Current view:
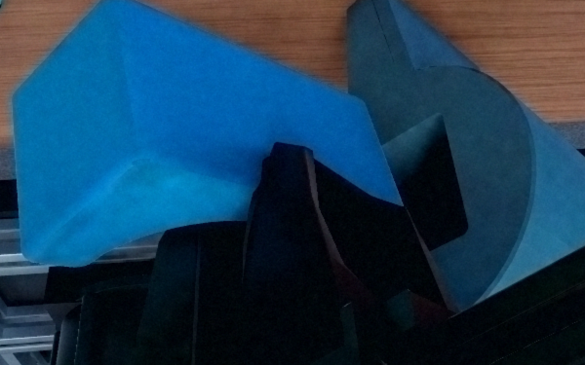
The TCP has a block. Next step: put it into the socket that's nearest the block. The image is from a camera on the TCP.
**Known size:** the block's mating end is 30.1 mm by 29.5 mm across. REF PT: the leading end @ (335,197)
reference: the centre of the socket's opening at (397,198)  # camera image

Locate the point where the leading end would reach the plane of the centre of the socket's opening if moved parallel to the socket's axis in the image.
(384,223)
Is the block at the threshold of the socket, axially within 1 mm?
no
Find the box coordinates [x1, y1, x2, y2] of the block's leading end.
[269, 99, 415, 296]
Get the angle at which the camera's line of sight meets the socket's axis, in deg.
45°
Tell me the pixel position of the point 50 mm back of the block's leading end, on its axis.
(123,132)
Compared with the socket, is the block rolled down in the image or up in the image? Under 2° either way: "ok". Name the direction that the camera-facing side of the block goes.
up
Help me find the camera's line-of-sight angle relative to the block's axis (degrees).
41°
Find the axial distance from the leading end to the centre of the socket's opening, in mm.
15.8 mm
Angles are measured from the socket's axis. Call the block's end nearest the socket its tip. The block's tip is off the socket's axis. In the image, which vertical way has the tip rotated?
Up
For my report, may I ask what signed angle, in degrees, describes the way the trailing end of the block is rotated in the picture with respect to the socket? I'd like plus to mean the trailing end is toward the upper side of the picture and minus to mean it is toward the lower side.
-7°
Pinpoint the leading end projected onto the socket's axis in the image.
(349,170)
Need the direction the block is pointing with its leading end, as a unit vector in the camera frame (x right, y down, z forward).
[0.61, 0.24, 0.76]
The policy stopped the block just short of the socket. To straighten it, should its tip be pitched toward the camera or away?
Its tip should be pitched toward the camera.
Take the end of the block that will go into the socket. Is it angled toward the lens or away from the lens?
Away from the lens
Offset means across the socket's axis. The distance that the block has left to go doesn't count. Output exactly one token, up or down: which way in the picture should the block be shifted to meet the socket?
up
